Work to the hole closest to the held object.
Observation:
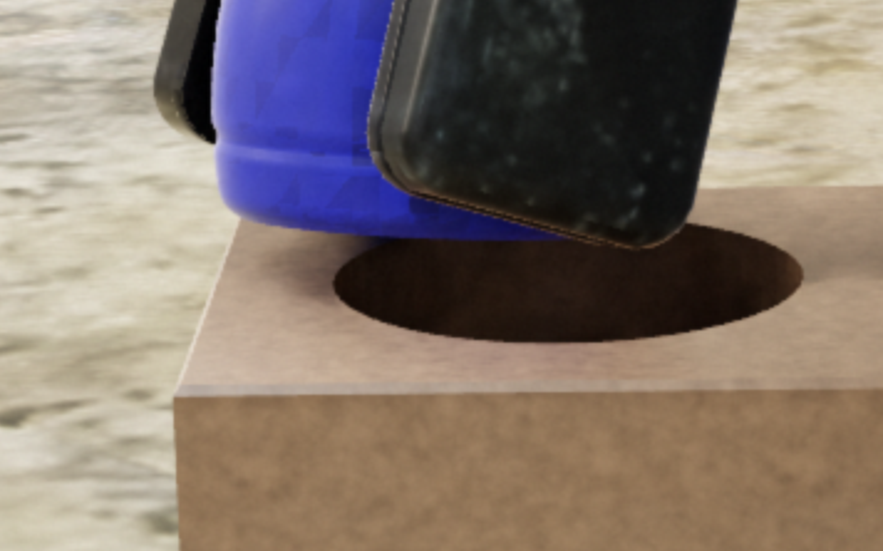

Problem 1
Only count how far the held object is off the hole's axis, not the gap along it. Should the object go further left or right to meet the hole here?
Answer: right
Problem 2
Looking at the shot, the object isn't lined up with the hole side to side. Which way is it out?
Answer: Left
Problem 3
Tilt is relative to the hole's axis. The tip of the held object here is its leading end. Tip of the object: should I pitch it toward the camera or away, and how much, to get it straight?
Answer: Away, 9°
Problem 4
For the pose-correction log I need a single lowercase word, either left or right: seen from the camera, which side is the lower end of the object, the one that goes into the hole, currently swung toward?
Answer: left
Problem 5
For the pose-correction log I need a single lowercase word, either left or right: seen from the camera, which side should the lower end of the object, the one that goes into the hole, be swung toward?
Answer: right
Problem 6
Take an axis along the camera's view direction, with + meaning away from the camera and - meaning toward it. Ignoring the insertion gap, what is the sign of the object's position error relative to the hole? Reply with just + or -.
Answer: +
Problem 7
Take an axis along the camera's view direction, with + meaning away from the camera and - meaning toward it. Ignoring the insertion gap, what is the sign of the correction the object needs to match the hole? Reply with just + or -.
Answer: -
